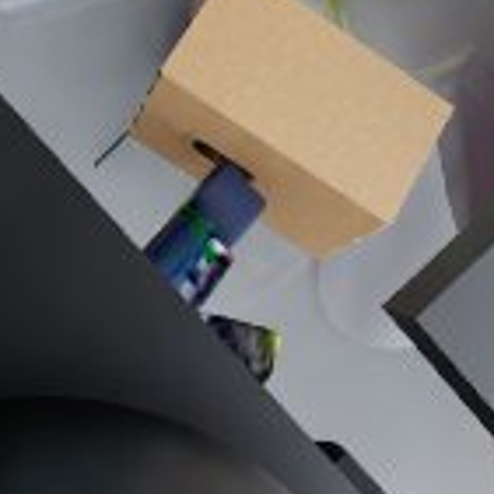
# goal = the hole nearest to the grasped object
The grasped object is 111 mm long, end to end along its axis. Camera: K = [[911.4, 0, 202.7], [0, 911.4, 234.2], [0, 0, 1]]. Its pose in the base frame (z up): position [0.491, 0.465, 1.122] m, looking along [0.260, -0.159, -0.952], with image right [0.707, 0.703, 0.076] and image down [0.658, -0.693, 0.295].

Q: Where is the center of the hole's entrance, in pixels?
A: x=224, y=162
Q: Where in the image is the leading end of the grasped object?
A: x=244, y=183
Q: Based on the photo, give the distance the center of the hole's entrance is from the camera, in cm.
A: 20.0 cm
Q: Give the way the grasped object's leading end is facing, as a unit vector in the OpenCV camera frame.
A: [0.59, -0.66, 0.47]
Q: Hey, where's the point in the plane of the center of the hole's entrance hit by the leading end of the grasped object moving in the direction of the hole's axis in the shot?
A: x=249, y=174
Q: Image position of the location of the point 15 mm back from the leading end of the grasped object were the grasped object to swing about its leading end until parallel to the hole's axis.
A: x=210, y=239
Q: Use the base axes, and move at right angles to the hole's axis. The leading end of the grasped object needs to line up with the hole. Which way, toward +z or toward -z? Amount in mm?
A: 3 mm -z
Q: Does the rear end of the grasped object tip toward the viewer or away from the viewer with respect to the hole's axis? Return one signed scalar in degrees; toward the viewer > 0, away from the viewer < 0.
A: +10
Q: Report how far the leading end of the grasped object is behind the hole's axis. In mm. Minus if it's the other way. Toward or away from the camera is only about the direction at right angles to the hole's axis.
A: -2
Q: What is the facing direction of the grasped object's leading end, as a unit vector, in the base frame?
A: [0.10, 0.80, -0.60]
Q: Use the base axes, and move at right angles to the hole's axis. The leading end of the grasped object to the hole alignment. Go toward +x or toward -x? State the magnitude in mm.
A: 5 mm -x
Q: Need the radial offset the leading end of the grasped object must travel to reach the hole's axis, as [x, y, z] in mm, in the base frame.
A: [-5.2, -2.3, -3.0]
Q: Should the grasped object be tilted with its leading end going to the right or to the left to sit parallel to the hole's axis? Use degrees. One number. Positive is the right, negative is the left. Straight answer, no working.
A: -9
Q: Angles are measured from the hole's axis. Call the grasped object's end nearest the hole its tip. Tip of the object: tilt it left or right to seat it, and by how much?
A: Left by 9°
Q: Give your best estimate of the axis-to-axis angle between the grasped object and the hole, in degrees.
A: 14
